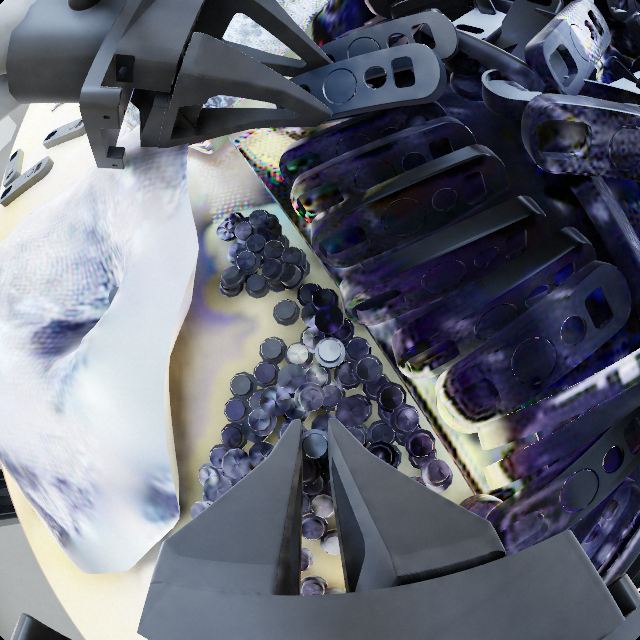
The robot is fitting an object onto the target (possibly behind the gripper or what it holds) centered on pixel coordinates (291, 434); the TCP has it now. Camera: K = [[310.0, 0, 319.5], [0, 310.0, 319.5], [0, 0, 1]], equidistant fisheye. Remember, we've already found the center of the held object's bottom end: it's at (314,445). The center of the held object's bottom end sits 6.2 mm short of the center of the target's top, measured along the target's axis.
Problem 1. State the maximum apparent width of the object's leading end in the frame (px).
34 px
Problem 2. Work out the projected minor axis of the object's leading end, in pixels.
32 px
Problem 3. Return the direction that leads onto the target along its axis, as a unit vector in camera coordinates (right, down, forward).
[0.05, 0.32, 0.95]
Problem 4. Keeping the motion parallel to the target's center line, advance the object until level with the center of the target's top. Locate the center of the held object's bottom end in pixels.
(315,444)
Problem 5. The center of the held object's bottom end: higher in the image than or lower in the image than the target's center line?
lower
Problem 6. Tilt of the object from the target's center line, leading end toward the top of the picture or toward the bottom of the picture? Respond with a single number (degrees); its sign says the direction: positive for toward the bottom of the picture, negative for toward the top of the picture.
3.4
